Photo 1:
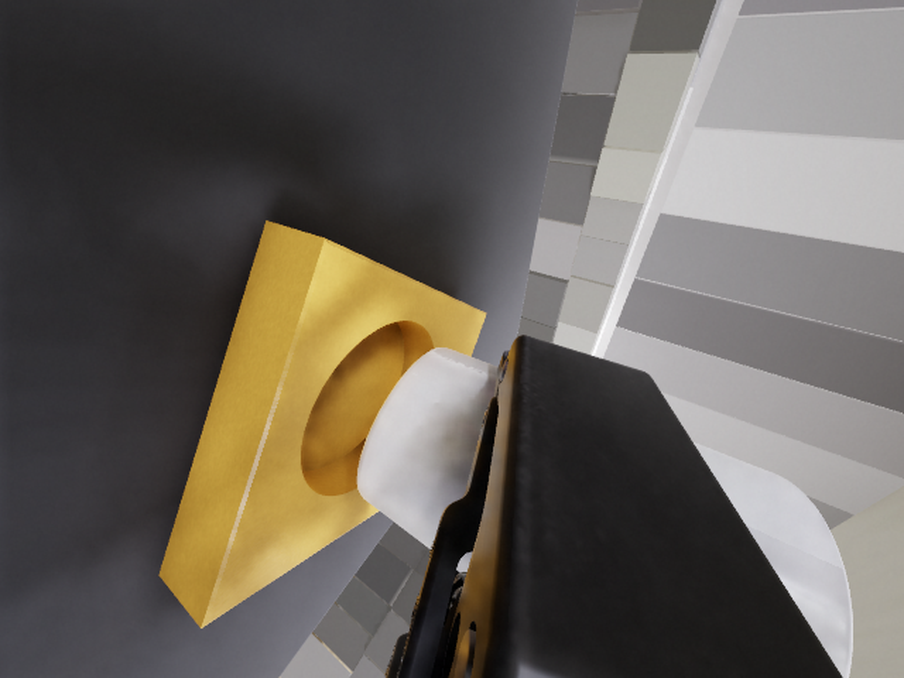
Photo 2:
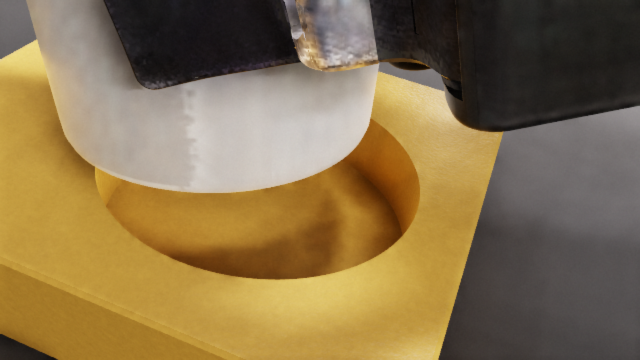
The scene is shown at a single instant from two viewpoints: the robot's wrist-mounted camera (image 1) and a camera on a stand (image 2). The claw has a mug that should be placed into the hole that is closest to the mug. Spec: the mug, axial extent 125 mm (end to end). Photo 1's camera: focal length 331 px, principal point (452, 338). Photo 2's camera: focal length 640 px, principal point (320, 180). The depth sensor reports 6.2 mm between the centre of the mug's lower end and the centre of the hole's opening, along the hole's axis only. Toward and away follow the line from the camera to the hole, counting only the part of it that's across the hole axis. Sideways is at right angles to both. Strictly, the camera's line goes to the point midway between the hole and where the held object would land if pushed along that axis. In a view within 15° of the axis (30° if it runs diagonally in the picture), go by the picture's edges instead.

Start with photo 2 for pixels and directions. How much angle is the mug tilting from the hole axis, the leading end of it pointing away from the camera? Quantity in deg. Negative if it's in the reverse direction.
-5

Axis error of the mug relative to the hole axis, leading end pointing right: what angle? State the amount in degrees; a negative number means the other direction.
5

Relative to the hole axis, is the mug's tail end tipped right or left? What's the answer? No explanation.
left

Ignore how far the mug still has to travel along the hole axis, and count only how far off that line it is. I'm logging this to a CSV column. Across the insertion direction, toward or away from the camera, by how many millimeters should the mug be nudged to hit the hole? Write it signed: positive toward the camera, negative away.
9.6
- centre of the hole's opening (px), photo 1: (382, 406)
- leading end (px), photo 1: (408, 418)
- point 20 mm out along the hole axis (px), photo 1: (422, 428)
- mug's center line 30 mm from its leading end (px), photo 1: (470, 451)
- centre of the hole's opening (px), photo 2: (262, 163)
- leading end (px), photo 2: (220, 115)
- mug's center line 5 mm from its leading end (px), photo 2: (219, 96)
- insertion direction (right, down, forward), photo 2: [-0.13, 0.77, 0.62]
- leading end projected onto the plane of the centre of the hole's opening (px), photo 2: (219, 136)
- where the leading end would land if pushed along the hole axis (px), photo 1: (397, 412)

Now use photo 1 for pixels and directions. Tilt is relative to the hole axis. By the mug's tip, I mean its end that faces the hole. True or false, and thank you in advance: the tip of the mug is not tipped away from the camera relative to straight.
True

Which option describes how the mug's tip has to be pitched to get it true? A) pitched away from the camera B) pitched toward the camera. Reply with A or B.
A
